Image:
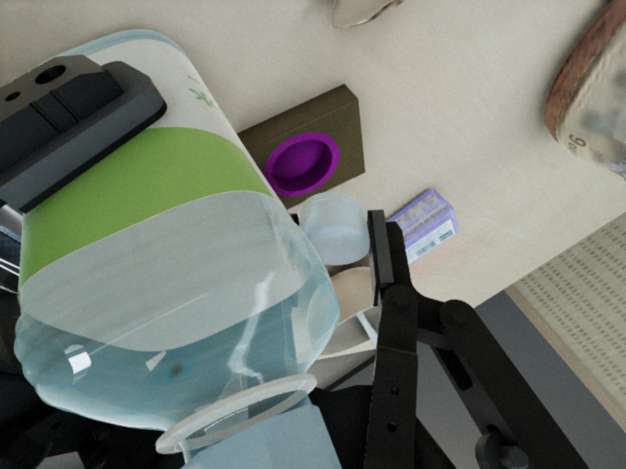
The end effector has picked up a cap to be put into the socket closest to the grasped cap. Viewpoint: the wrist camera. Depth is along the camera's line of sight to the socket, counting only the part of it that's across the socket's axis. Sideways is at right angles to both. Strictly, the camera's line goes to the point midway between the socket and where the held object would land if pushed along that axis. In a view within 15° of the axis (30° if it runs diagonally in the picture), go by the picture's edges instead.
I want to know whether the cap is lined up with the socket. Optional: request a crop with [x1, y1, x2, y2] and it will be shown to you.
[220, 100, 410, 290]
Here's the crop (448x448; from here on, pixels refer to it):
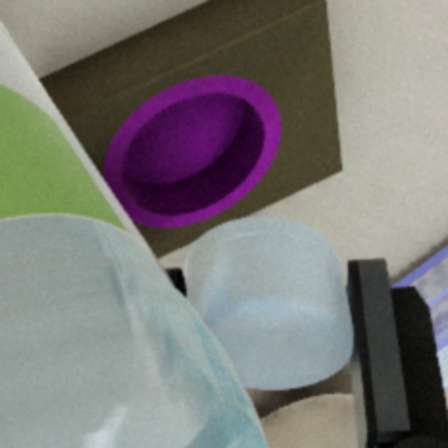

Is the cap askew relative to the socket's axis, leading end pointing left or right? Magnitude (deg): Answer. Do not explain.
23 degrees right

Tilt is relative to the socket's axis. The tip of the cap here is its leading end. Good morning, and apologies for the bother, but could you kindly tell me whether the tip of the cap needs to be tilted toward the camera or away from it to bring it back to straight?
Toward

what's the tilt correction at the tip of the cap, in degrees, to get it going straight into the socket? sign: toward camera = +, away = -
+10°

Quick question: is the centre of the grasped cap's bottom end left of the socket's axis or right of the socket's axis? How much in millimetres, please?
0 mm

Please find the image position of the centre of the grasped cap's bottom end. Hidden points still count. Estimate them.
(262, 269)

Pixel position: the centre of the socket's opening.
(195, 158)

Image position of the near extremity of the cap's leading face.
(238, 217)

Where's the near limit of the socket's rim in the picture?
(164, 106)

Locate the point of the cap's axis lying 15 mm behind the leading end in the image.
(262, 329)

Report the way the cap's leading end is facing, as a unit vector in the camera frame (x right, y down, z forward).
[0.04, -0.81, 0.59]

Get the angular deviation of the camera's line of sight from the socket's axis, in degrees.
46

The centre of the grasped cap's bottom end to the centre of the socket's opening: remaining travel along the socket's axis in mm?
37 mm

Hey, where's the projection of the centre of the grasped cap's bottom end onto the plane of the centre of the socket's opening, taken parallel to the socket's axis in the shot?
(196, 156)

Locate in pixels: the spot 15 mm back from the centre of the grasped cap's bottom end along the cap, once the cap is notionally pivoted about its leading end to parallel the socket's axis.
(295, 325)
